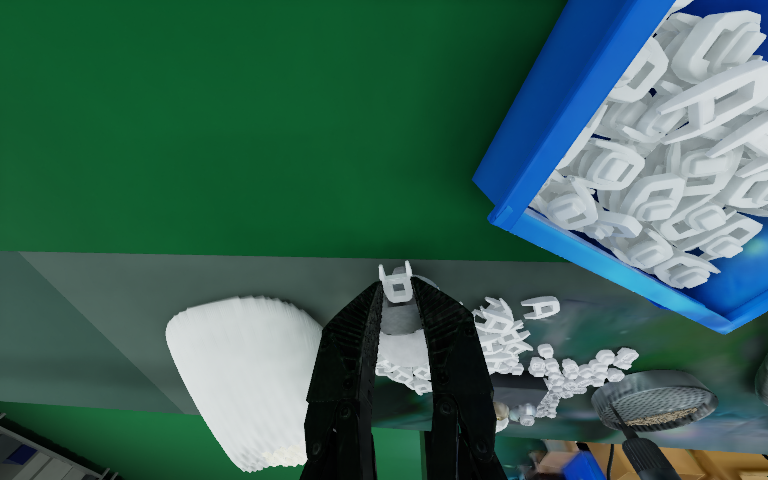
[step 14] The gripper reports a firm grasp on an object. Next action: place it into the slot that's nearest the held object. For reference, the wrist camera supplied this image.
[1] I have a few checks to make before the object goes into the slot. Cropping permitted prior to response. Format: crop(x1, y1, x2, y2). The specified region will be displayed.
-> crop(350, 230, 450, 330)
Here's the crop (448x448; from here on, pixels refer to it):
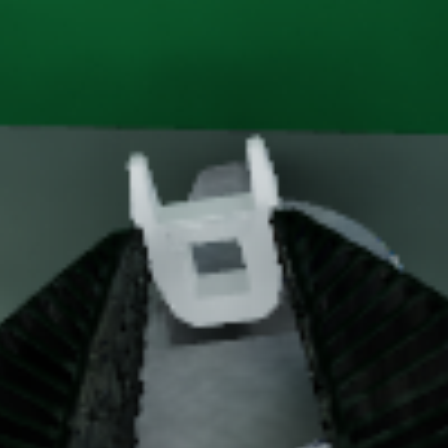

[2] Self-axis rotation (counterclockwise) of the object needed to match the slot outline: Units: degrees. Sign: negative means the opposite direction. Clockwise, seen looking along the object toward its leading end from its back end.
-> -1

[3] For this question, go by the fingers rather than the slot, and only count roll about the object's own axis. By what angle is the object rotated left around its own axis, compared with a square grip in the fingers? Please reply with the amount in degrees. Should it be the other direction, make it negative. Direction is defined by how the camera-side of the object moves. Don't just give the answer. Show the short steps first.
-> Across its leading end, its midline runs from [186, 317] to [273, 306]
Square in the fingers, that would run from [186, 317] to [273, 306]
So it's rolled about 0°
Answer: 0

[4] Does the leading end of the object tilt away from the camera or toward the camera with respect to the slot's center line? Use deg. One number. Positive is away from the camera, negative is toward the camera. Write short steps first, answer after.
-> If it were straight, the object would be seen about 45° from end-on
It's seen about 54° from end-on
Its back end leans 54 - 45 = 9° away from the camera, so its leading end points toward the camera
Answer: -9

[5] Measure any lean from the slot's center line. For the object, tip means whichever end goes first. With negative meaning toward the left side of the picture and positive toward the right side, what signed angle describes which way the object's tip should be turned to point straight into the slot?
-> +2°
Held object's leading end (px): [229, 312]
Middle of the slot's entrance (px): [230, 315]
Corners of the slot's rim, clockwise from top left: [155, 301], [307, 281], [312, 330], [151, 350]
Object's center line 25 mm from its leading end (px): [200, 182]
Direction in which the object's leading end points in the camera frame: [0.21, 0.91, 0.36]
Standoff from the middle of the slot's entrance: 2.3 mm
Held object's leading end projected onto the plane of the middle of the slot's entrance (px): [232, 321]
